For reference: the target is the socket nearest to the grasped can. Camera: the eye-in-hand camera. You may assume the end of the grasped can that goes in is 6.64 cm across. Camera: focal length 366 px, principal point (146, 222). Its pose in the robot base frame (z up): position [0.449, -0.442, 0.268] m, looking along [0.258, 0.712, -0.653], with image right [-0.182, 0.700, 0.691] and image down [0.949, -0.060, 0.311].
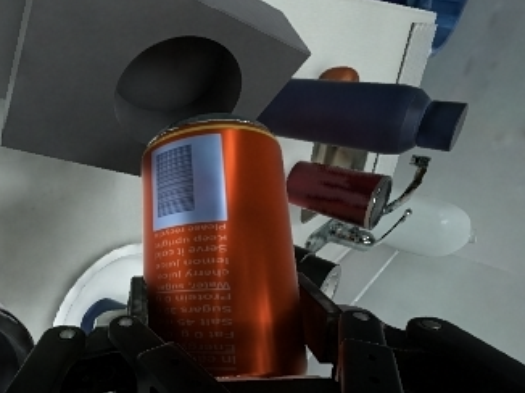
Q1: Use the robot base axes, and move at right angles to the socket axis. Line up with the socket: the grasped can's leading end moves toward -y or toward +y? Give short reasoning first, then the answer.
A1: Move to the right ≈ -7.9 mm, along [-0.51, 0.53, 0.68]
Move further from the camera ≈ -6.8 mm, along [0.61, 0.78, -0.14]
y: -7.9 × 0.53 + -6.8 × 0.78 = -9.5 mm
Final answer: -y
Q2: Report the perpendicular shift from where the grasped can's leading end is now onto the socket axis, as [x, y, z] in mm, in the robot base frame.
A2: [-0.2, -9.4, -4.4]
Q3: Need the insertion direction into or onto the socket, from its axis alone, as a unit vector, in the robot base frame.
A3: [-0.61, 0.34, -0.72]
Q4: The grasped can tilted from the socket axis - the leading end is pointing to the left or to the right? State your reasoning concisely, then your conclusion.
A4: Leading end at (207, 141)
50 mm back along its center line: (213, 241)
If it were straight, that would be at (236, 224)
The difference has a component of 27.1 px to the left
At about 2.34 px/mm, that's 27.1 / 2.34 = 11.6 mm
Its rear end leans asin(11.6 / 50) = 13° that way, so its leading end points to the right
Final answer: Right
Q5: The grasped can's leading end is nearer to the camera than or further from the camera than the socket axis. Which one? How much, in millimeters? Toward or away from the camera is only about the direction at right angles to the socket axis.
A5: Further, 6.8 mm
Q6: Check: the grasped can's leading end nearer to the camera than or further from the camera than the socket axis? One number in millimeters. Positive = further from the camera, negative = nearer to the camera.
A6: 6.8
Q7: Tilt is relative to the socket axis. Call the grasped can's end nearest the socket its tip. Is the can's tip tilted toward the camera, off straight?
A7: Yes.
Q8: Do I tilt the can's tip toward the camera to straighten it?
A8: No.
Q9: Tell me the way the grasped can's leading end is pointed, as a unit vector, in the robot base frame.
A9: [-0.85, 0.23, -0.47]
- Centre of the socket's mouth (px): (177, 99)
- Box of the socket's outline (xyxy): [114, 36, 241, 147]
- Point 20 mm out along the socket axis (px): (185, 125)
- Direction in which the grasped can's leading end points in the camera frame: [-0.01, -0.97, 0.25]
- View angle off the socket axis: 39°
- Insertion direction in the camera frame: [-0.14, -0.82, 0.56]
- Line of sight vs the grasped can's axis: 64°
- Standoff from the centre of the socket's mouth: 28.5 mm
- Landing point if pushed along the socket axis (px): (195, 103)
